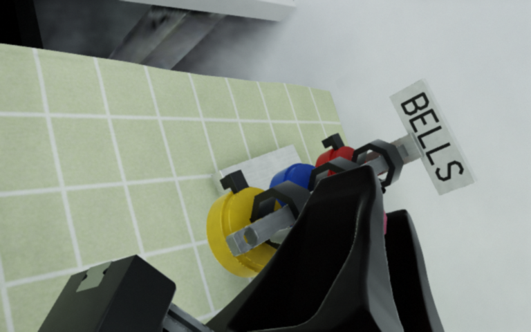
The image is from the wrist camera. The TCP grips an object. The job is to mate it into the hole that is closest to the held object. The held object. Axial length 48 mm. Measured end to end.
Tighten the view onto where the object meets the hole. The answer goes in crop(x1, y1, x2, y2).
crop(210, 190, 310, 290)
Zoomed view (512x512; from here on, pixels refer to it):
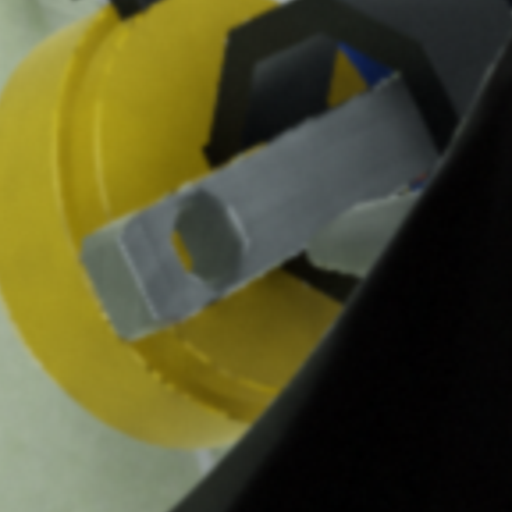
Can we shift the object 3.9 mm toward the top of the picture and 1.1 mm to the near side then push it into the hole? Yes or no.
No. Swing the object's rear end 6° toward the top of the picture, pivoting on its leading end. Then make that move, and guide it straight in.
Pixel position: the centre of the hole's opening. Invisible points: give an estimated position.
[209, 239]
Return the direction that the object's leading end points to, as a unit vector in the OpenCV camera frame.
[-0.70, 0.27, 0.67]
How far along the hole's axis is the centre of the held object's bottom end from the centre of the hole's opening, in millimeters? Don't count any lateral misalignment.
9.1 mm
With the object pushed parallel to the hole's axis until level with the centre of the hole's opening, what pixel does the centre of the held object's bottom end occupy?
[236, 281]
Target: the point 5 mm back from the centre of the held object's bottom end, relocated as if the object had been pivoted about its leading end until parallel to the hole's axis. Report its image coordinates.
[357, 234]
